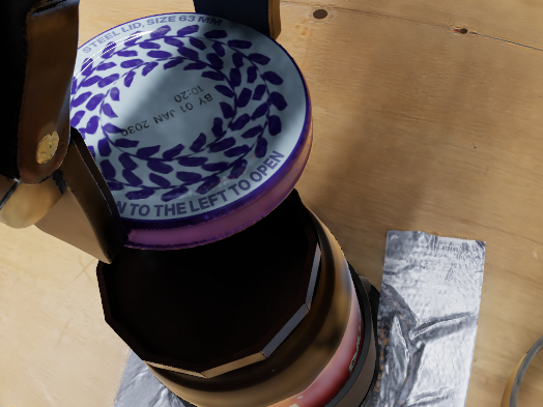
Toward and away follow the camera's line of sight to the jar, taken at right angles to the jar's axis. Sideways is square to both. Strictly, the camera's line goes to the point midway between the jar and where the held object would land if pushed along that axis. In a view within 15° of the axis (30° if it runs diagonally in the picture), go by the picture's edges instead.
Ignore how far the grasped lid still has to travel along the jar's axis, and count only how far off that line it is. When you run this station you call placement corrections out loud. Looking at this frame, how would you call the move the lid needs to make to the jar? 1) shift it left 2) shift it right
1
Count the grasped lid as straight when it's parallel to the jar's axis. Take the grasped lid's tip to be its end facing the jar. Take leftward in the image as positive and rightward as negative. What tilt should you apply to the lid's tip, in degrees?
-13°
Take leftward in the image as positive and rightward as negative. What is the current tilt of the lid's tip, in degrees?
13°
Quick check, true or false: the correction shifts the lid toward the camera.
True
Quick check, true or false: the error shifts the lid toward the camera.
False
